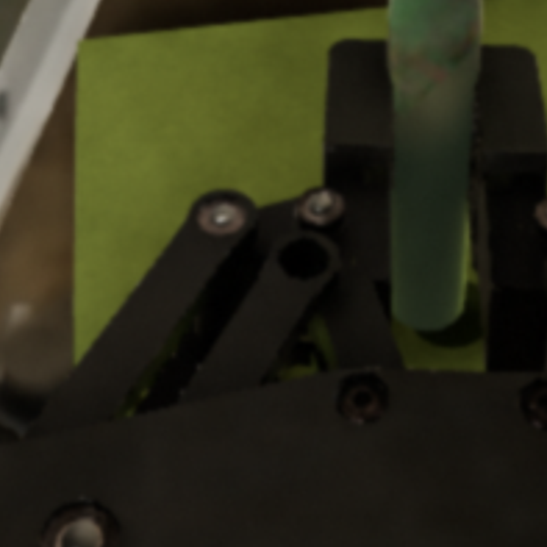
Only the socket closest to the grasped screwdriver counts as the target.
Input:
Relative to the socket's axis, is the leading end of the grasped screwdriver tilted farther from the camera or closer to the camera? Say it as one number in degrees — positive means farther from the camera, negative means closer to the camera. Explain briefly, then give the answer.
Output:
Leading end at (425, 304)
30 mm back along its center line: (431, 118)
If it were straight, that would be at (431, 118)
The difference has a component of 0.1 px closer to the camera
At about 5.82 px/mm, that's 0.1 / 5.82 = 0.0 mm
Its back end leans asin(0.0 / 30) = 0° that way
So: 0
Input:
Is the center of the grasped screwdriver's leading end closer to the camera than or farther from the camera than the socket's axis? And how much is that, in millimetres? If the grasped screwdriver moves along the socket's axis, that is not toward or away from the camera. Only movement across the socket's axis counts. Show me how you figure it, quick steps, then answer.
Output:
Leading end at (425, 304), socket at (449, 310)
Gap along the axis ≈ 6.4 mm
Pushed straight in, it lands at (424, 340)
Its miss has a component of 32.3 px closer to the camera
Scale that way ≈ 6.39 px/mm
Offset = 32.3 / 6.39 = 5.1 mm
So: Closer, 5.1 mm
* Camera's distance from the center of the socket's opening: 21.2 cm
